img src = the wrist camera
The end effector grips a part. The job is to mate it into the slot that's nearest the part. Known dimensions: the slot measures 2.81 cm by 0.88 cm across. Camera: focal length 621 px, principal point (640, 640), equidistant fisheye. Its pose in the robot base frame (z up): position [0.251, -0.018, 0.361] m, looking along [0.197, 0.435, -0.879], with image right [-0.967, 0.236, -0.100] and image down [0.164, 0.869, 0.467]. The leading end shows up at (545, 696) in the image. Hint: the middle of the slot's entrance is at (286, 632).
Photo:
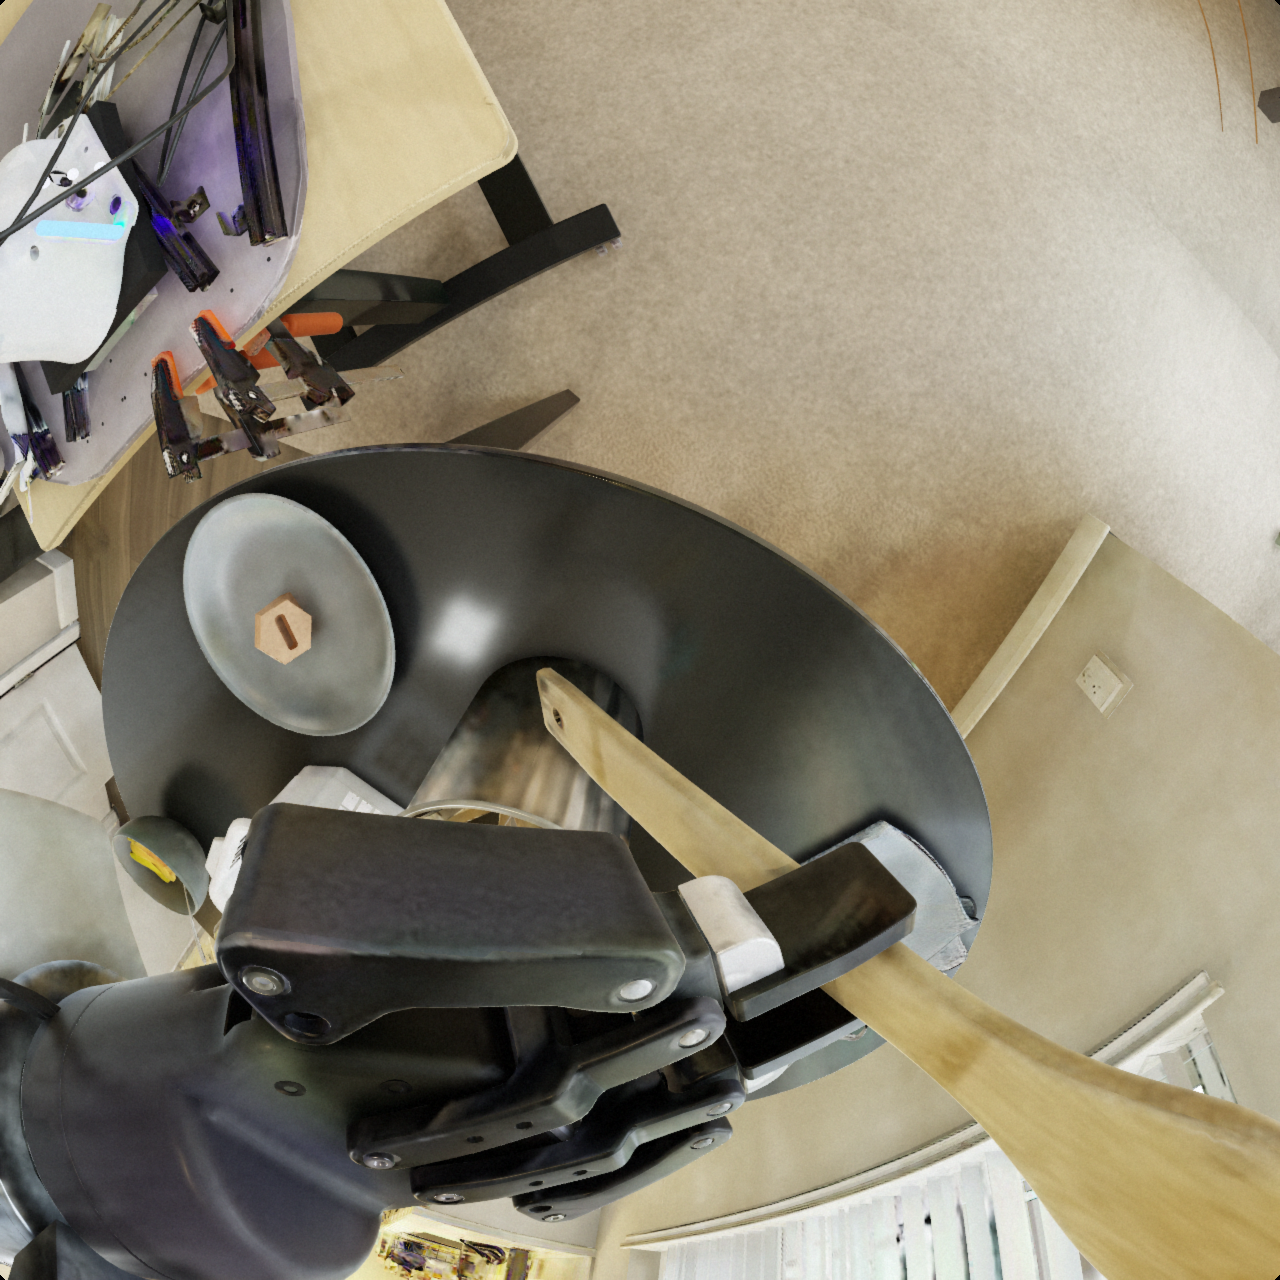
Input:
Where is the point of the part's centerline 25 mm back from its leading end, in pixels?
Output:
(573, 724)

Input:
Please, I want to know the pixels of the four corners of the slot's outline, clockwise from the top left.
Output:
(273, 618), (282, 612), (299, 645), (289, 651)

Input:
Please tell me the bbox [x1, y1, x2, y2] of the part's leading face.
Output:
[535, 667, 556, 724]

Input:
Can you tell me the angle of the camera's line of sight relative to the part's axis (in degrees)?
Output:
31.3

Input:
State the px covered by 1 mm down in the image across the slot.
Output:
1.4

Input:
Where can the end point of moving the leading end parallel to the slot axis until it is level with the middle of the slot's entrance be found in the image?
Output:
(285, 631)

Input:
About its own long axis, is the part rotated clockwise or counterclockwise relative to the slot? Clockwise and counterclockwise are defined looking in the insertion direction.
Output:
clockwise

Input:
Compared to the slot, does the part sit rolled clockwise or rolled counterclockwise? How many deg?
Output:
10.8° clockwise

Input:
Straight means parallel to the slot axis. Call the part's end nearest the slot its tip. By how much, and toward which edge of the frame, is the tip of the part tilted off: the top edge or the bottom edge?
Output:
16.2° toward the top edge

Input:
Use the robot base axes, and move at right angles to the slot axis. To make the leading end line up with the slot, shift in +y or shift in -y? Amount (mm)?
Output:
0.7 mm +y

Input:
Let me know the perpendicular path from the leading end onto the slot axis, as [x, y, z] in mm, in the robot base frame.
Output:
[0.0, 0.7, 0.0]

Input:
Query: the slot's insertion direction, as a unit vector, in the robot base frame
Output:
[0.86, 0.00, -0.51]

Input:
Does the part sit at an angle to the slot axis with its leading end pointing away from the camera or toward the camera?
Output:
away

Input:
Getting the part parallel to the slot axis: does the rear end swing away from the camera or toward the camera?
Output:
away
